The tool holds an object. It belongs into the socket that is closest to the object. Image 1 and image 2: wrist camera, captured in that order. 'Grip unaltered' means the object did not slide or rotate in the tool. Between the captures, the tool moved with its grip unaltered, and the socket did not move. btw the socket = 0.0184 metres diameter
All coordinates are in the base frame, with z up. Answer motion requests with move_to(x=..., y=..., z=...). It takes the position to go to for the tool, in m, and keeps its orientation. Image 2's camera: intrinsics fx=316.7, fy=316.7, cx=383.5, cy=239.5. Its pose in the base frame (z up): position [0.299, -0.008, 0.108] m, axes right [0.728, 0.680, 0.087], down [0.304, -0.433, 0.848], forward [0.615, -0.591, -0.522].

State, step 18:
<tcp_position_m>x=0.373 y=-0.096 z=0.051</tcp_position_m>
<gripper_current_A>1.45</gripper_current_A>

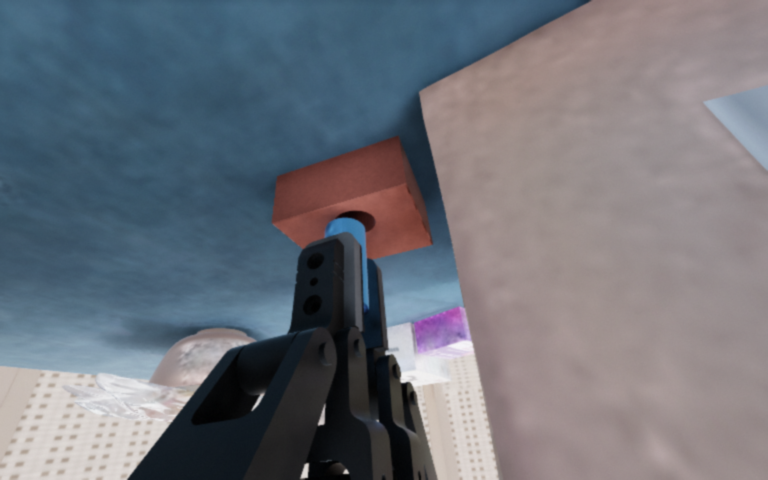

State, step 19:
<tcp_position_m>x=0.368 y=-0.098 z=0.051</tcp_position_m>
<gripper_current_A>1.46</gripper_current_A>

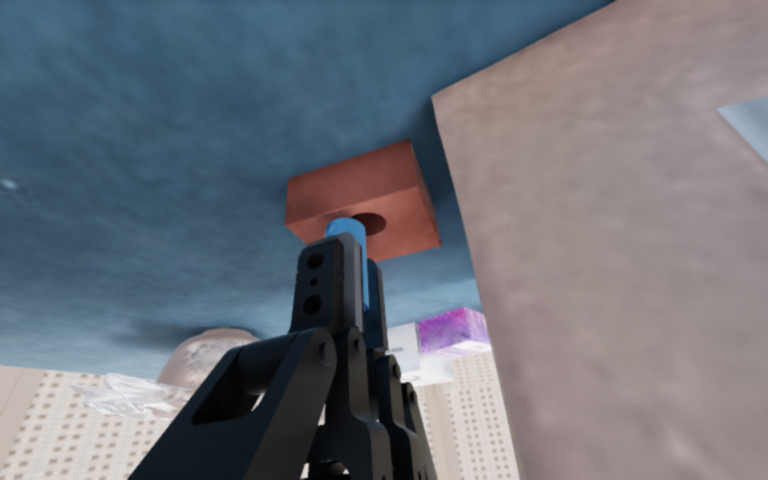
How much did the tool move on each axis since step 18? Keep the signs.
x=-0.005 y=-0.002 z=0.000
